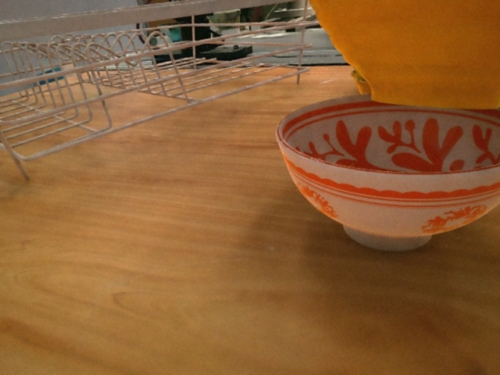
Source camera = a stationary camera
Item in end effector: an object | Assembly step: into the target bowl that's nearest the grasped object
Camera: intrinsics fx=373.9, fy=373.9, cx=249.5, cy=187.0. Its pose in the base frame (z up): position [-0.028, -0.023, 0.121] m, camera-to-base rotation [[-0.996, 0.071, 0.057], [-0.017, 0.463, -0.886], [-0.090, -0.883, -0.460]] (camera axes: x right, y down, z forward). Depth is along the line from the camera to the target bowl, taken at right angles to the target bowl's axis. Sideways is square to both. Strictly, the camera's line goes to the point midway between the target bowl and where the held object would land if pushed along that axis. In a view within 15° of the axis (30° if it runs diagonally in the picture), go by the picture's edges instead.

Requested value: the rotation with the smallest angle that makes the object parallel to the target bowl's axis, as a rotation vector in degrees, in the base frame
[-10, 7, 0]

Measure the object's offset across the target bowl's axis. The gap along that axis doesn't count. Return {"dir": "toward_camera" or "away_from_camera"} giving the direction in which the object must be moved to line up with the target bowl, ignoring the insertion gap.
{"dir": "toward_camera"}

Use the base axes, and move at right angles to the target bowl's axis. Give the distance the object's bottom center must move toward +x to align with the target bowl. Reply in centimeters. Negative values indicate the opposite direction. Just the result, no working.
+1.8

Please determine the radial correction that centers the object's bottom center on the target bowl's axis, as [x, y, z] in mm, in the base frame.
[18.2, 6.0, 0.0]

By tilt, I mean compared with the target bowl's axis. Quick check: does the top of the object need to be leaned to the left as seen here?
Yes.

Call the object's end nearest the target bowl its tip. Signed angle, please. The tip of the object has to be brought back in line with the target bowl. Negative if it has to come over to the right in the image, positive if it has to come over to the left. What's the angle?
-3°

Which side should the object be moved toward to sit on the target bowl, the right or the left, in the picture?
left

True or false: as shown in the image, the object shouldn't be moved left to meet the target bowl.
False

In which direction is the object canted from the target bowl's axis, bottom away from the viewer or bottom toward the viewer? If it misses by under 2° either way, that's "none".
toward
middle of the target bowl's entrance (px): [395, 123]
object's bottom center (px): [430, 103]
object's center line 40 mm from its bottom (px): [446, 12]
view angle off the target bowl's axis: 72°
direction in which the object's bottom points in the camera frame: [-0.04, 0.95, 0.30]
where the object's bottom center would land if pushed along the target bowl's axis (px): [429, 116]
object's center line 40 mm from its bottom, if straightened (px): [443, 12]
